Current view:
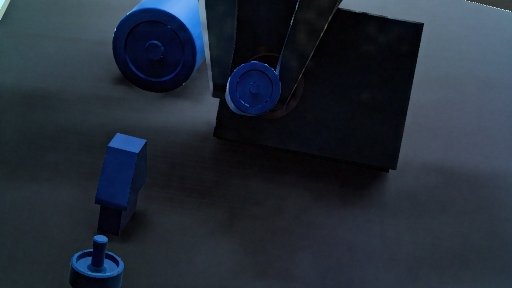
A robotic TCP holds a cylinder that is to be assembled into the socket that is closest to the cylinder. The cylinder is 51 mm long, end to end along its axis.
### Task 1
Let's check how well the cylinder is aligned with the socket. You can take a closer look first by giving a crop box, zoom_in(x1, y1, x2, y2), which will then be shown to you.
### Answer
zoom_in(120, 0, 290, 170)
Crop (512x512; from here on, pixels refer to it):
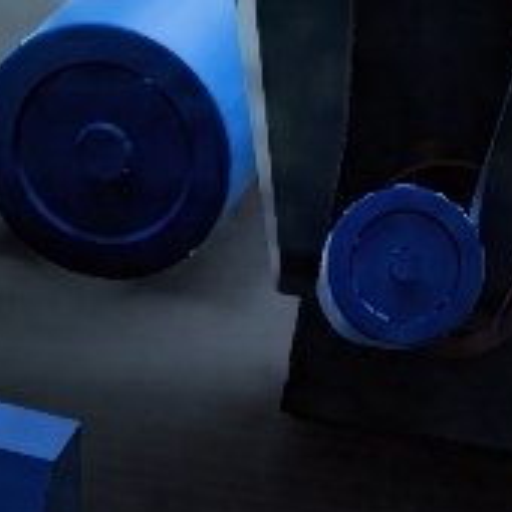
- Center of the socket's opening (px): (445, 249)
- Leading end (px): (384, 279)
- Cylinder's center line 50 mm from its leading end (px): (405, 267)
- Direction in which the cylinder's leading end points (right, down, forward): [-0.04, -0.02, 1.00]
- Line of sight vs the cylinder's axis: 3°
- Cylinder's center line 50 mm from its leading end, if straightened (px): (364, 274)
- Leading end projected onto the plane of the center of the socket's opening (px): (390, 281)

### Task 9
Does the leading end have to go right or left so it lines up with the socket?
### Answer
Right

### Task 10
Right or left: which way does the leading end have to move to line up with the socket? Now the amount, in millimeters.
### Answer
Right, 6.0 mm

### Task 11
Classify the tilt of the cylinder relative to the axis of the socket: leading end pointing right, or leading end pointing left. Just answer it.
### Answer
Left

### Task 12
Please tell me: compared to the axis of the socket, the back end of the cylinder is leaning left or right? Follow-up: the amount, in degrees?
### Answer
Right, 4°

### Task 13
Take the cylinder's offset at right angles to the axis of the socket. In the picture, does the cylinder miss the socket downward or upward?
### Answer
It misses downward in the picture.

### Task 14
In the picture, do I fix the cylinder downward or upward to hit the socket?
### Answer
Fix it upward in the picture.

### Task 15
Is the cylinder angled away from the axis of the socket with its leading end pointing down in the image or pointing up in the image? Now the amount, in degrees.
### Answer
Down, 1°
